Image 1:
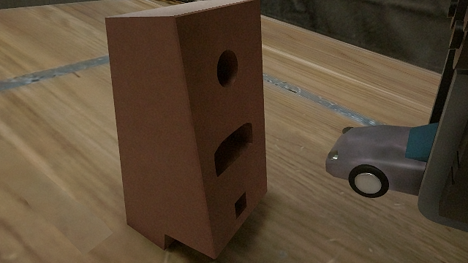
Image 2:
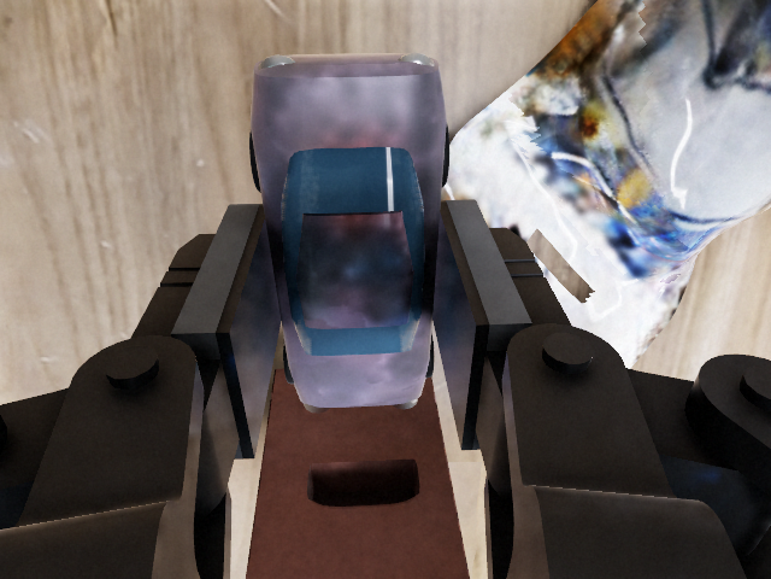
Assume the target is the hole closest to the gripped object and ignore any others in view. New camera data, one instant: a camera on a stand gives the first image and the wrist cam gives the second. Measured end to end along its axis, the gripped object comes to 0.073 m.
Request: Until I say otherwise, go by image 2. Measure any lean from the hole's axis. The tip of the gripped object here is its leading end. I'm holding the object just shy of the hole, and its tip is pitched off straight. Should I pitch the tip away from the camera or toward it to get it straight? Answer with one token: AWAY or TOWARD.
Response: TOWARD

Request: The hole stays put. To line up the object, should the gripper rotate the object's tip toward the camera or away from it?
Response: Rotate the tip 4° toward the camera.

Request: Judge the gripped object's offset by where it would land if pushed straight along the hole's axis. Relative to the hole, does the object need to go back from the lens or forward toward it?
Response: Back from the lens, 9.3 mm.

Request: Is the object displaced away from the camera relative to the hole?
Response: No

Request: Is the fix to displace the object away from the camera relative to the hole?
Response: Yes
